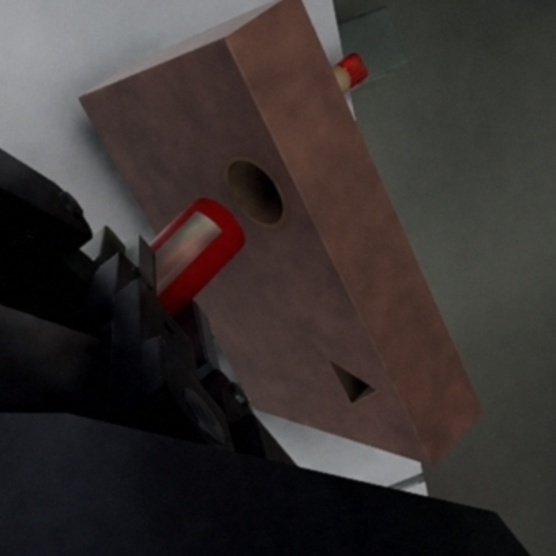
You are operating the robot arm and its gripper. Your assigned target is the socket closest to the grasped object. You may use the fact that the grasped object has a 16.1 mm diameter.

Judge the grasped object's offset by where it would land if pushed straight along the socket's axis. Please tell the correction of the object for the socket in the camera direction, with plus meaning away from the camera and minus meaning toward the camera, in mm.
-2 mm
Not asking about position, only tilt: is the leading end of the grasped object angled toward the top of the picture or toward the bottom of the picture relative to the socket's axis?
Up
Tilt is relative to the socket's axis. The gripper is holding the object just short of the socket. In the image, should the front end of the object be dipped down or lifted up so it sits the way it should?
down
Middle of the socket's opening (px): x=254, y=192
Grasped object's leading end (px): x=219, y=223
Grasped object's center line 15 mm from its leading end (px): x=178, y=264
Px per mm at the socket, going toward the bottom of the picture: 4.1
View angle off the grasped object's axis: 63°
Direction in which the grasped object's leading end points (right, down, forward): [0.66, -0.67, 0.34]
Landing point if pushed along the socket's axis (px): x=252, y=197
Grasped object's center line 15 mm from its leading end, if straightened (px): x=174, y=258
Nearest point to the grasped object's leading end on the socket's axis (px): x=221, y=218
